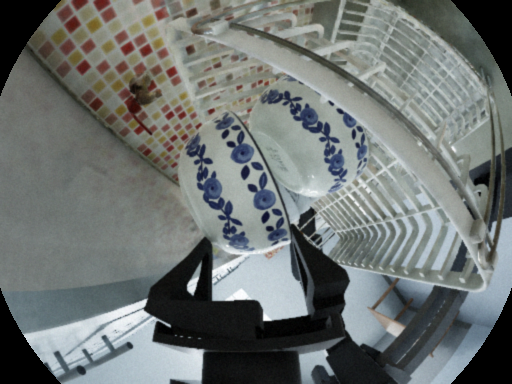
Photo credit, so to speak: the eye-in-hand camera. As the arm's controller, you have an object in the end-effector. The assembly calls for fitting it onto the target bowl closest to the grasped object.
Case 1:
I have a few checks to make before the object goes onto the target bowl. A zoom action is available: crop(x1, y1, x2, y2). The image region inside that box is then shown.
crop(170, 80, 360, 270)
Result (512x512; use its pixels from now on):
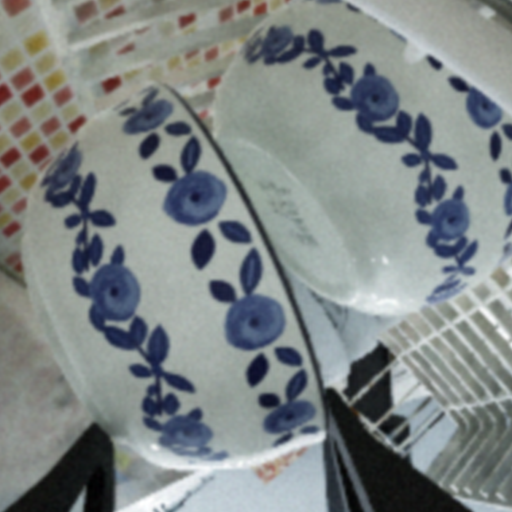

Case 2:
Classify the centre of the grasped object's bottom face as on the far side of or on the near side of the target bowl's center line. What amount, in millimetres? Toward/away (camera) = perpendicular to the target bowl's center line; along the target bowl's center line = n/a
Hard to tell from this view: somewhere between 11 mm to the near side and 4 mm to the far side. I'd look again from closer, or from another side.

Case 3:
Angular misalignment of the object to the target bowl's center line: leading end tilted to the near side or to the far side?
Near side

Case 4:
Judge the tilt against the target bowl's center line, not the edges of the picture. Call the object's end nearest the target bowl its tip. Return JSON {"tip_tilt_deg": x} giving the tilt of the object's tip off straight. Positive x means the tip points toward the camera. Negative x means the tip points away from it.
{"tip_tilt_deg": 1.7}

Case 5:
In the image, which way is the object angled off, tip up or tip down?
Tip down

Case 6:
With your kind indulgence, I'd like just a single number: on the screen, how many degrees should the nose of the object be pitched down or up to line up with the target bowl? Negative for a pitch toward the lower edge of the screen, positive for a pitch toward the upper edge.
+13.5°

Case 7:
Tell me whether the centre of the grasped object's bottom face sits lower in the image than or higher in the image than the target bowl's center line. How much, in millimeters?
1 mm lower
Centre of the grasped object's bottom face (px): [231, 264]
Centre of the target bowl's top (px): [282, 221]
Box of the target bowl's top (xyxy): [213, 129, 361, 307]
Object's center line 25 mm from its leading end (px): [174, 291]
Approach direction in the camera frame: [0.77, -0.63, 0.14]
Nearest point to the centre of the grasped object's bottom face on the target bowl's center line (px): [230, 263]
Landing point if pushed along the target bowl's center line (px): [284, 222]
